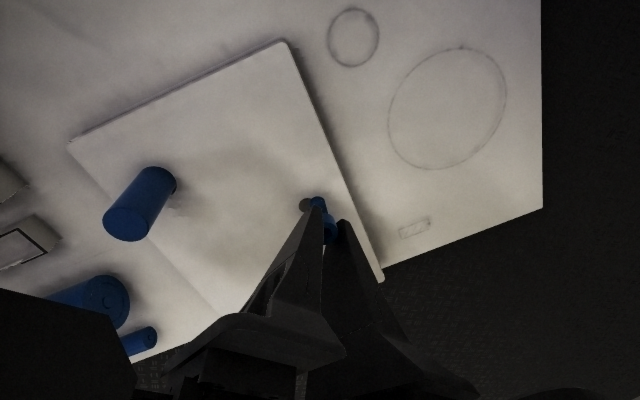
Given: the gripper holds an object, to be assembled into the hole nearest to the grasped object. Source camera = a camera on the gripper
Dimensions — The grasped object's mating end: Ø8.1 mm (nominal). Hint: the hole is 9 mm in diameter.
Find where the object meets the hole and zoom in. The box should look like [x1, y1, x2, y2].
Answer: [280, 170, 380, 270]
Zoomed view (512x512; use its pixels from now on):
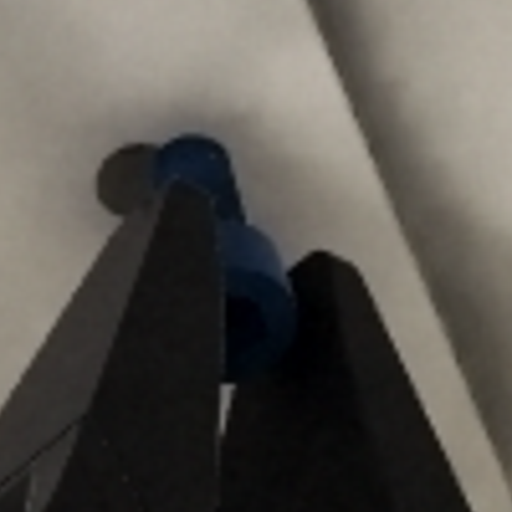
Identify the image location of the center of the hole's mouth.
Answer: [140, 183]
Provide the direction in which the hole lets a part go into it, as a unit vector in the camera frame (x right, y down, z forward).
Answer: [-0.12, -0.51, 0.85]
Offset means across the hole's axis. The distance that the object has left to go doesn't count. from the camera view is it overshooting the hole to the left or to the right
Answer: to the right
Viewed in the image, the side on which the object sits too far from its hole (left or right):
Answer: Right
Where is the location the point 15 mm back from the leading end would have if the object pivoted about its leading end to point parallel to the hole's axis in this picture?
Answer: [207, 249]
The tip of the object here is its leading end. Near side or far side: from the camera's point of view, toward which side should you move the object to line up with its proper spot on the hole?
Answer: Far side
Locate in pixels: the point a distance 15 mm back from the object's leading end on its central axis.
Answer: [208, 246]
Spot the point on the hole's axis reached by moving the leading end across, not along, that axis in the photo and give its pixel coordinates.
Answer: [141, 189]
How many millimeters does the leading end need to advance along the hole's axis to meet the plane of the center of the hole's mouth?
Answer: 1 mm
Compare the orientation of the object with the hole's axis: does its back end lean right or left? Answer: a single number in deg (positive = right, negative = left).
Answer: 0
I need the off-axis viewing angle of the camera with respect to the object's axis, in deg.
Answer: 31
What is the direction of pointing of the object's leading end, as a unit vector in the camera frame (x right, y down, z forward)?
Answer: [-0.12, -0.49, 0.86]
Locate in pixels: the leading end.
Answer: [190, 166]
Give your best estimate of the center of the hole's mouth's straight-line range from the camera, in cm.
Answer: 16.4 cm
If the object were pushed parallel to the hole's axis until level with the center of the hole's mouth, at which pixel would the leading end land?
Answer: [188, 159]
